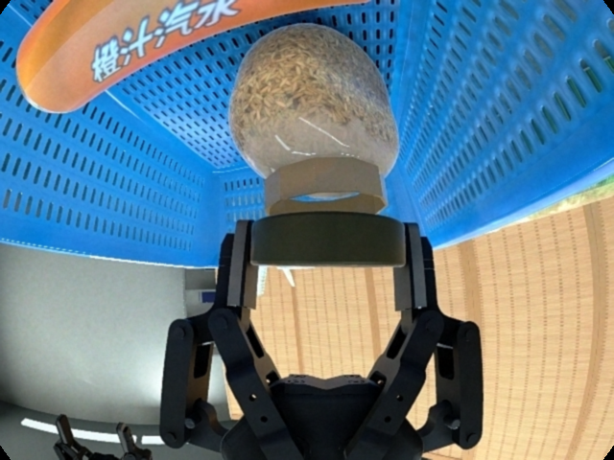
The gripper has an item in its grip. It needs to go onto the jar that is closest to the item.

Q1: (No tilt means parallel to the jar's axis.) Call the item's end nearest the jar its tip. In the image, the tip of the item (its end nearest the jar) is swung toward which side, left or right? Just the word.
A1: right
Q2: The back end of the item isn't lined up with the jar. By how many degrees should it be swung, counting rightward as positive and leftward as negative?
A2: +5°
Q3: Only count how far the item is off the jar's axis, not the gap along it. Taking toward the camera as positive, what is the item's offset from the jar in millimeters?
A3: 8.4 mm
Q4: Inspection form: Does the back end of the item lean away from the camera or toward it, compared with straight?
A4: The back end leans 2° away from the camera.
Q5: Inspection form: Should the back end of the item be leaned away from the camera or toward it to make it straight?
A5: The back end should be leaned 2° toward the camera.
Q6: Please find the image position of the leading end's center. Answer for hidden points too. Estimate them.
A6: [328, 226]
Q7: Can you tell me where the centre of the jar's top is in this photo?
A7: [326, 211]
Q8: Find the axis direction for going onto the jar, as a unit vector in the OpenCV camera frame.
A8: [-0.06, -0.98, 0.19]
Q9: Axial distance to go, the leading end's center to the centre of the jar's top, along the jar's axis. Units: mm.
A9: 9.1 mm
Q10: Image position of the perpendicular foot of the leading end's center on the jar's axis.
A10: [328, 230]
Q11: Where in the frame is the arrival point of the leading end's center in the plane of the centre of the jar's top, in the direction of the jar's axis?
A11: [326, 206]
